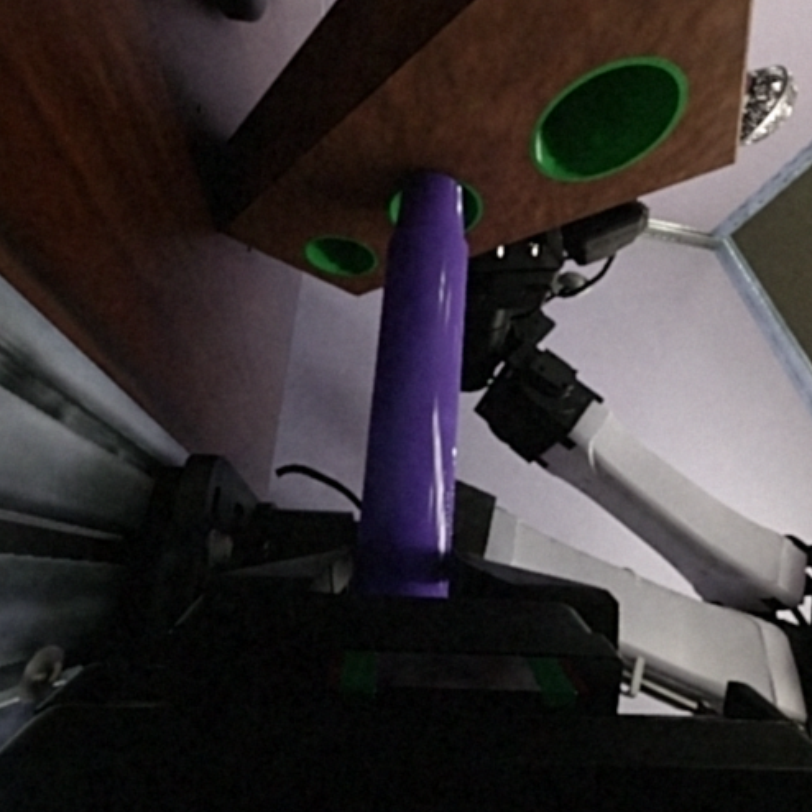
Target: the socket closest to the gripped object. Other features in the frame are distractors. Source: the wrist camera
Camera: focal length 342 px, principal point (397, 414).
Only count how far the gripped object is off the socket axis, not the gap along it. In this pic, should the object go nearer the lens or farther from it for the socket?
Farther

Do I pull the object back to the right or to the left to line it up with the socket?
right

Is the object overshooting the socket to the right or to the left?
left

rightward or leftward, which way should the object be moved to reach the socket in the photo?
rightward
